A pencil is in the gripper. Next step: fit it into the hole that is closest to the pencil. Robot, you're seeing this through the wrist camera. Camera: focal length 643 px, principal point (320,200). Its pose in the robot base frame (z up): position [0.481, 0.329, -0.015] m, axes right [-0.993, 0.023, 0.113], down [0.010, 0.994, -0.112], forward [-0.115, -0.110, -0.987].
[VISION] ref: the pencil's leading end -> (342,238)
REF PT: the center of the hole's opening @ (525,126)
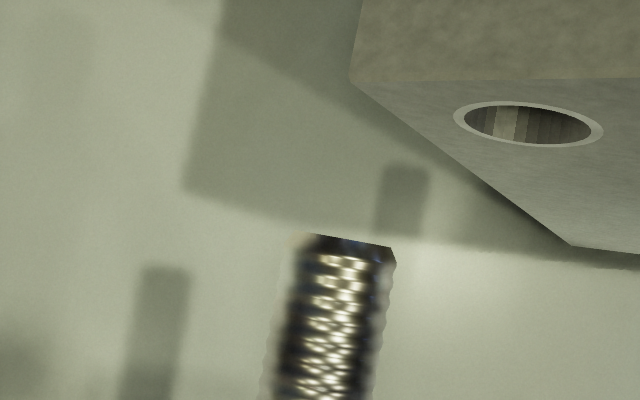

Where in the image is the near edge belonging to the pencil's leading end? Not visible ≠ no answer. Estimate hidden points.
(335,236)
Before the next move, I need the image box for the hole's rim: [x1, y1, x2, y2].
[464, 105, 591, 144]
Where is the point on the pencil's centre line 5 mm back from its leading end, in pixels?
(330,306)
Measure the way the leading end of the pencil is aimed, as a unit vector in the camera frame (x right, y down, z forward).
[0.18, -0.98, 0.06]
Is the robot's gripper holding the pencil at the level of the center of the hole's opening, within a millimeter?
No
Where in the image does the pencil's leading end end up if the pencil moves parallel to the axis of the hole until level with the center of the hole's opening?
(374,80)
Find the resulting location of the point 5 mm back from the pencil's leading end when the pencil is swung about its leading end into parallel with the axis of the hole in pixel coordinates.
(329,306)
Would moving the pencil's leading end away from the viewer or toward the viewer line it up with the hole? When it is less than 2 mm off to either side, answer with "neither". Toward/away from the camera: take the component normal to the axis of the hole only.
Away
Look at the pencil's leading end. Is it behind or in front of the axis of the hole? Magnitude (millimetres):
5.8 mm in front
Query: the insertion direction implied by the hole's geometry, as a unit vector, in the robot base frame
[-0.22, -0.97, 0.00]
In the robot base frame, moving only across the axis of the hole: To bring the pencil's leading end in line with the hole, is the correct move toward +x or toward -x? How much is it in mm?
12.8 mm -x
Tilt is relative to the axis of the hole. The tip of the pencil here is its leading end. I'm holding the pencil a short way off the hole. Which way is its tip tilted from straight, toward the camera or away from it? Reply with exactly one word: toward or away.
toward
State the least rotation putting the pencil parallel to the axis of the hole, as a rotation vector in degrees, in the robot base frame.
[4, -1, -2]
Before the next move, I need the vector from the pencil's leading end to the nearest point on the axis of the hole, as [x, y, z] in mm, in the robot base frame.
[-12.8, 2.9, -2.4]
